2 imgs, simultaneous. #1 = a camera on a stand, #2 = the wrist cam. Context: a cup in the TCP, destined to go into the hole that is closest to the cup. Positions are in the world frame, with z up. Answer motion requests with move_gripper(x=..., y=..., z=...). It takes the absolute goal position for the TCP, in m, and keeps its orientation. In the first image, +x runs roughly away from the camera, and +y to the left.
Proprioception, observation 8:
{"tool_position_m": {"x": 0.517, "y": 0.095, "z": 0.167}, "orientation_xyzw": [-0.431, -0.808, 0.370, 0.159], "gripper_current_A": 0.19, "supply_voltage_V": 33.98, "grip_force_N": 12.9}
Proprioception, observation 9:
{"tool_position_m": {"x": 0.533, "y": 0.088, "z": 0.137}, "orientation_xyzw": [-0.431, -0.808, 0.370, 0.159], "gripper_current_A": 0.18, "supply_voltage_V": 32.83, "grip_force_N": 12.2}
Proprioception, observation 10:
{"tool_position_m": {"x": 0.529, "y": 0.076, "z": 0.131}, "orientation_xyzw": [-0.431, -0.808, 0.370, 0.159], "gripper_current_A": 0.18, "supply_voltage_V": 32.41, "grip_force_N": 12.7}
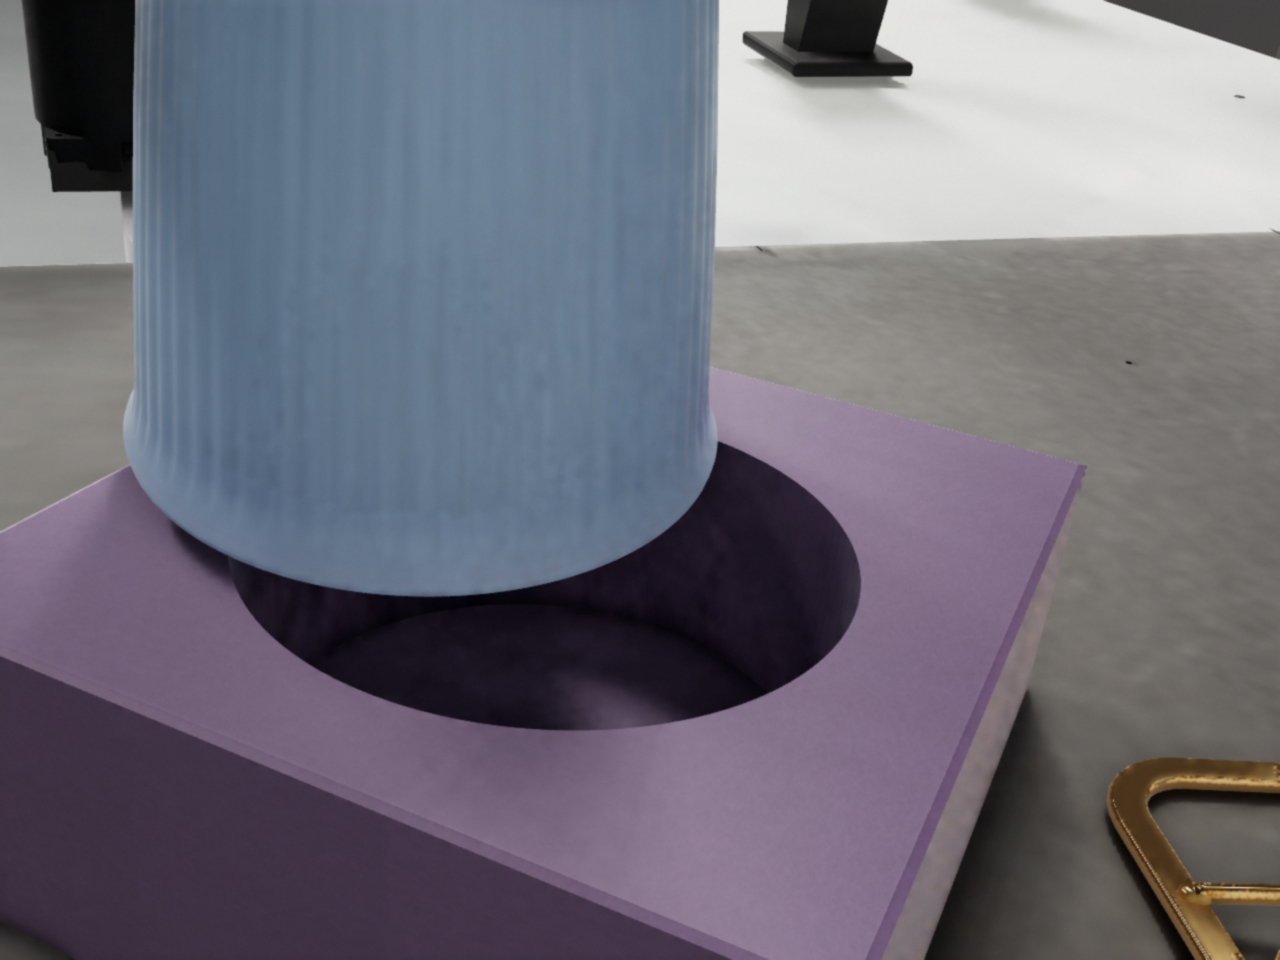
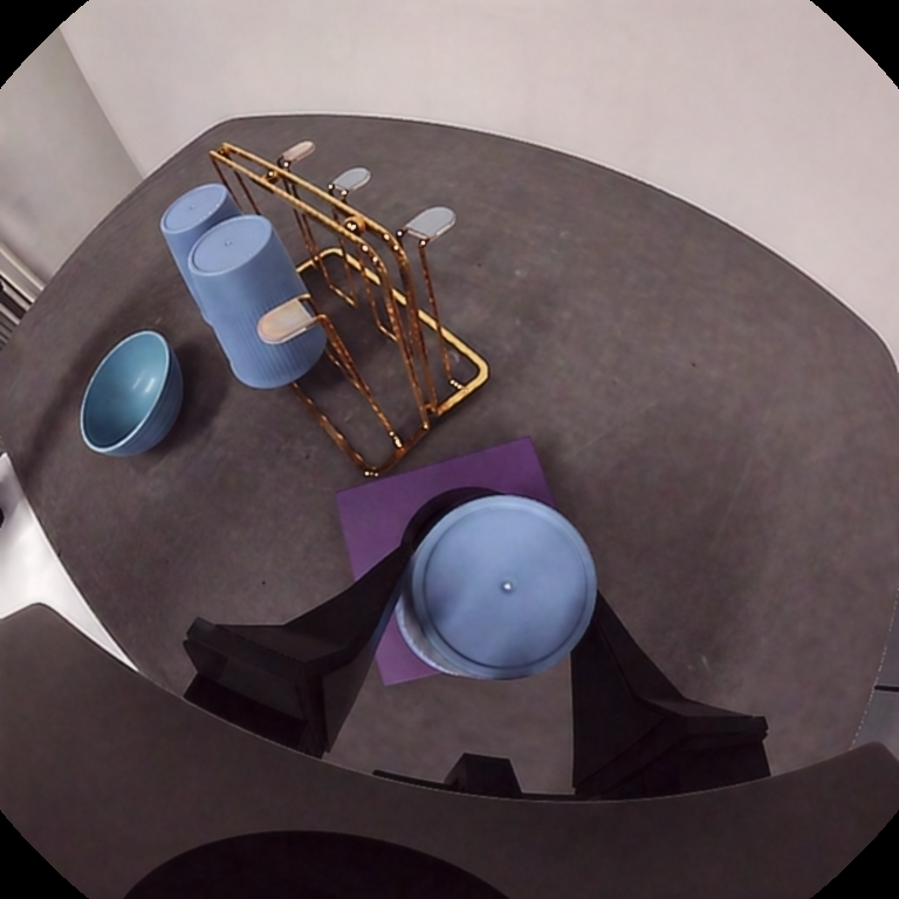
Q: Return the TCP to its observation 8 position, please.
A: move_gripper(x=0.517, y=0.095, z=0.167)
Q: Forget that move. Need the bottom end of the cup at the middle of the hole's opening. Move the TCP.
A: move_gripper(x=0.511, y=0.057, z=0.123)
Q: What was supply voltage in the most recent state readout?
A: 32.41 V
